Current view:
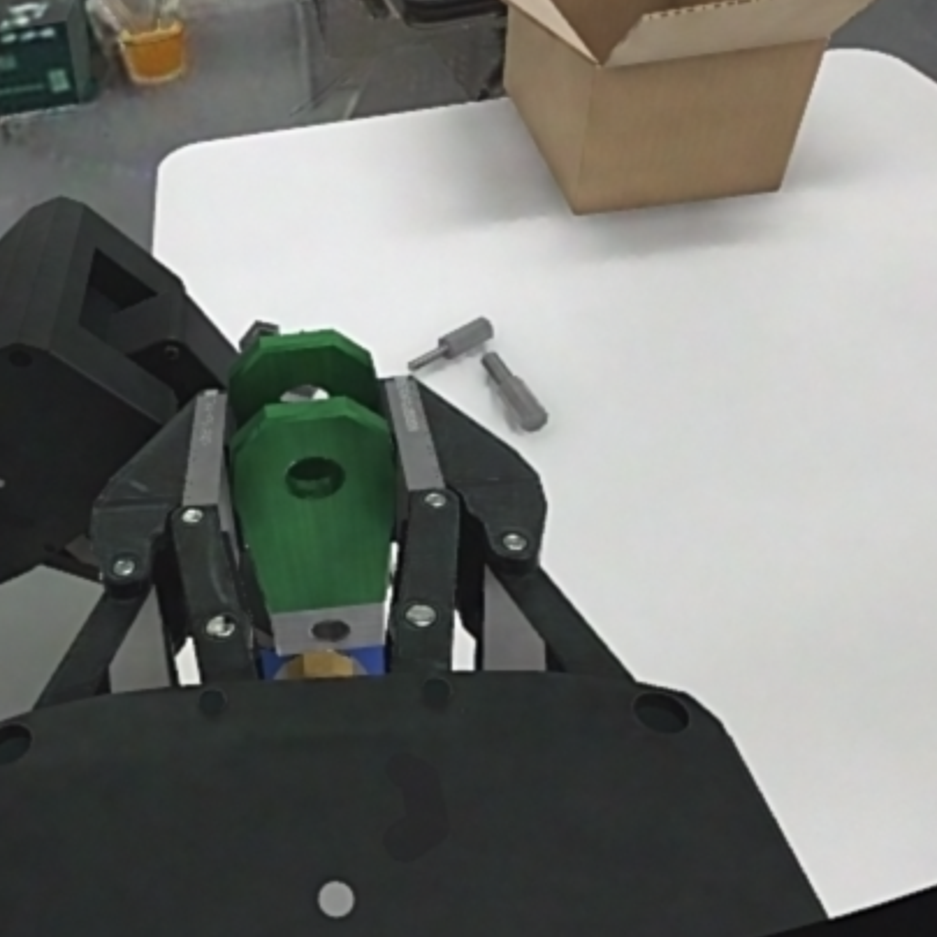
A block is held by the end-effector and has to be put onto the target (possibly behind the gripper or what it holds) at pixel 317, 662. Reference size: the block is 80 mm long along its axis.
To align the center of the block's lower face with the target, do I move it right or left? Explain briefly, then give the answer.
Leading end at (327, 617), target at (317, 662)
Gap along the axis ≈ 26.1 mm
Pushed straight on, it lands at (334, 672)
Its miss has a component of 15.1 px right
Scale that way ≈ 3.73 px/mm
Offset = 15.1 / 3.73 = 4.0 mm
Answer: Left

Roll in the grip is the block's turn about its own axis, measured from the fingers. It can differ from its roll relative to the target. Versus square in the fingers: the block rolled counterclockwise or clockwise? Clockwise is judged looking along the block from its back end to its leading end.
Counterclockwise

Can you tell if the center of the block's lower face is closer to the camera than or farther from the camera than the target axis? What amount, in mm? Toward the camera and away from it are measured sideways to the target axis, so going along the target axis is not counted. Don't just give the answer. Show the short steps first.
Leading end at (327, 617), target at (317, 662)
Gap along the axis ≈ 26.1 mm
Pushed straight on, it lands at (334, 672)
Its miss has a component of 11.7 px closer to the camera
Scale that way ≈ 3.33 px/mm
Offset = 11.7 / 3.33 = 3.5 mm
Answer: Closer, 3.5 mm

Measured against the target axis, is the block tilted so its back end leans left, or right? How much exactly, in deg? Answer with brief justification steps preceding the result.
Leading end at (327, 617)
50 mm back along its center line: (312, 481)
If it were straight, that would be at (311, 480)
The difference has a component of 1.6 px right
At about 4.88 px/mm, that's 1.6 / 4.88 = 0.3 mm
Its back end leans asin(0.3 / 50) = 0° that way
Answer: 0°
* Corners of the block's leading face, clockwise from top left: (272, 590), (374, 579), (386, 646), (277, 657)
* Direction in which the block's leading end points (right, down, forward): [0.12, 0.70, 0.70]
